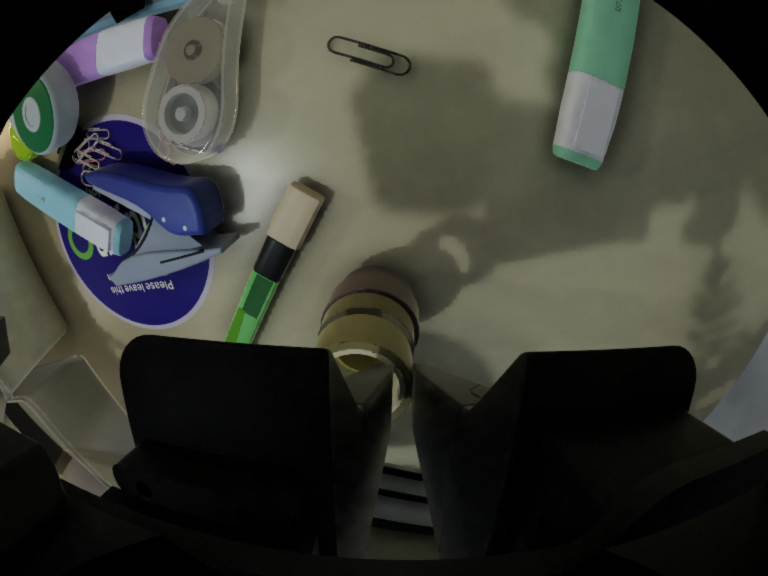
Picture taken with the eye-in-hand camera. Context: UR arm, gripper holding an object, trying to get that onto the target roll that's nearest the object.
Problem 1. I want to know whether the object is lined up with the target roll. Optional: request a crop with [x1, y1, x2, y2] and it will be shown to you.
[230, 230, 450, 450]
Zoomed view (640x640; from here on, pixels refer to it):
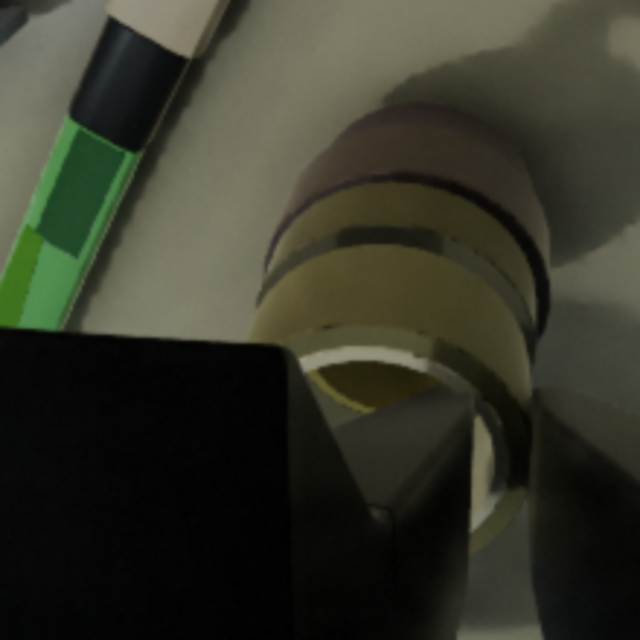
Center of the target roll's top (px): [392, 346]
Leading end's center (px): [385, 370]
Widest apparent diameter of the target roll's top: 285 px
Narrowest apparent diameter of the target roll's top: 221 px
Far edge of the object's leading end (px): [367, 478]
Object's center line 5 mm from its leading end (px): [382, 394]
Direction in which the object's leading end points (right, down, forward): [0.03, -0.37, 0.93]
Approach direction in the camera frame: [0.06, -0.48, 0.88]
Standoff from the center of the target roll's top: 14.5 mm
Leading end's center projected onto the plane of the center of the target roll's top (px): [398, 298]
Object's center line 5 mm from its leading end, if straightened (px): [380, 398]
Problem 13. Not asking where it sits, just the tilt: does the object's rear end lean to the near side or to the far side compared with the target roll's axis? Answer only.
Near side
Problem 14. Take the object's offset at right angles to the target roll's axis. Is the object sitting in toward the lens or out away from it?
in
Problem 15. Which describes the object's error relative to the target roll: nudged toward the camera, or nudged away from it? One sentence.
It's nudged toward the camera.
